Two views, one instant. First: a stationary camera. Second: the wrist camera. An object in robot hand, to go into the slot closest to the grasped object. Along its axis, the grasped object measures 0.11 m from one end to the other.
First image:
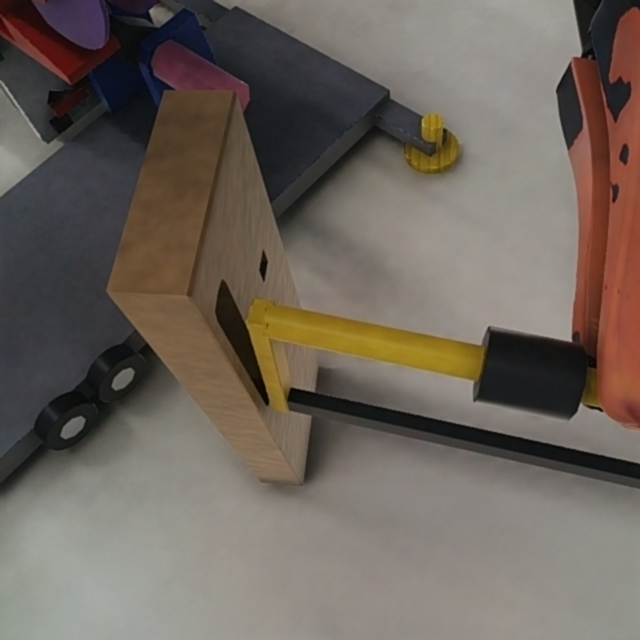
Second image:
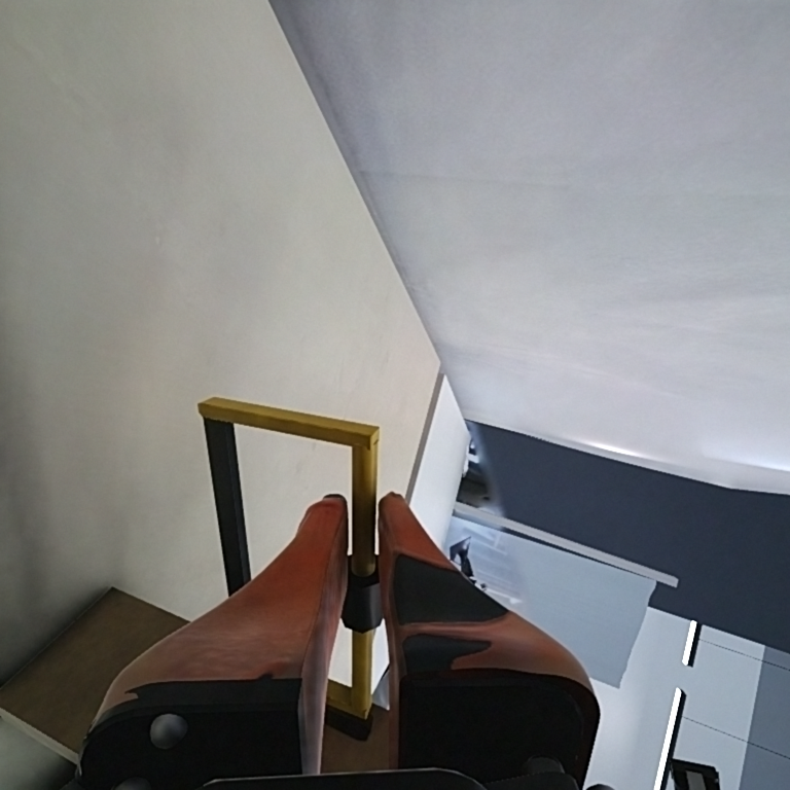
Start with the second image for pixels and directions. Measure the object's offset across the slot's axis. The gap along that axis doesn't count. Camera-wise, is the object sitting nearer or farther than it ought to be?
farther
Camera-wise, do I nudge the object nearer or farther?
nearer
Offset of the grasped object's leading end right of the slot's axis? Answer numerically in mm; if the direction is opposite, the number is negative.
0.6
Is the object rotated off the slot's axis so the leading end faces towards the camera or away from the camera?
towards
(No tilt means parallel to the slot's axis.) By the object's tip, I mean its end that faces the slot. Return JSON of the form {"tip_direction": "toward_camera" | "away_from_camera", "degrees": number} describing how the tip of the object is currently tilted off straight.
{"tip_direction": "toward_camera", "degrees": 8}
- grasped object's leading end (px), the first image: [264, 362]
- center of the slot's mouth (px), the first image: [248, 352]
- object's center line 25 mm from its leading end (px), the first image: [369, 385]
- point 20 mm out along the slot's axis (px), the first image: [332, 357]
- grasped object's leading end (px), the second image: [300, 684]
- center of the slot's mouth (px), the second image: [299, 696]
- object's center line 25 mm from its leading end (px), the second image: [297, 635]
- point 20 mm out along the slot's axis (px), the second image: [297, 667]
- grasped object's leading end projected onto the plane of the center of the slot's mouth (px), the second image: [301, 689]
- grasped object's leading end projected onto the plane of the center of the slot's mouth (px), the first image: [247, 361]
